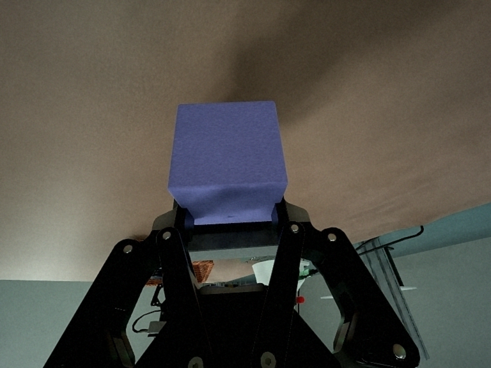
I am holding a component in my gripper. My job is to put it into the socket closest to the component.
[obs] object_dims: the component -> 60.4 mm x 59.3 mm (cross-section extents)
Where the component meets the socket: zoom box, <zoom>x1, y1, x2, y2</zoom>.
<zoom>130, 50, 330, 250</zoom>
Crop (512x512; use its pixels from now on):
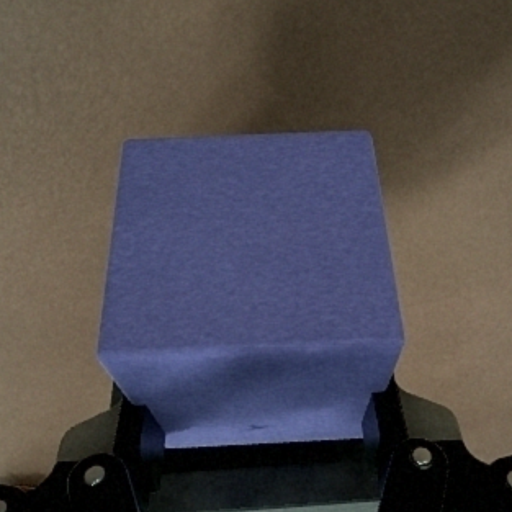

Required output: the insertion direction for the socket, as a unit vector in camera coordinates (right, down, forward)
[0.02, 0.53, 0.85]

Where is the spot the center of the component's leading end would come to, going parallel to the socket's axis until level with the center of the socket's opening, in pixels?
x=265, y=369

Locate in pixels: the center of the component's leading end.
x=263, y=354

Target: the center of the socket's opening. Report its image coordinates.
x=241, y=380

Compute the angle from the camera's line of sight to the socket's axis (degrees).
29°

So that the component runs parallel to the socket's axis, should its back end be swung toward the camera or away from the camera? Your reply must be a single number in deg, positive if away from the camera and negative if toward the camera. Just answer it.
6

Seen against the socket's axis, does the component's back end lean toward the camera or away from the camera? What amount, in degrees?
toward, 6°

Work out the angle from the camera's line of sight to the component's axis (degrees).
26°

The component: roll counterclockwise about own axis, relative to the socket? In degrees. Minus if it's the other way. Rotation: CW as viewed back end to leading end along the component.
-1

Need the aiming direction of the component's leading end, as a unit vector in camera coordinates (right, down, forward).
[0.00, 0.45, 0.89]

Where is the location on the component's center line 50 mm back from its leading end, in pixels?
x=253, y=262

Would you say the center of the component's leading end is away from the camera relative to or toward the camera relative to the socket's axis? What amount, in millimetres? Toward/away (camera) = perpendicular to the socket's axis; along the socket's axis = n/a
away, 2.4 mm

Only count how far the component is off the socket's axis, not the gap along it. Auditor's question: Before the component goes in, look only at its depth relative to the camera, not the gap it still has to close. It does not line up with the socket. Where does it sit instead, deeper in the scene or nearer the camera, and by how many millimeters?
Deeper in the scene, 2.4 mm
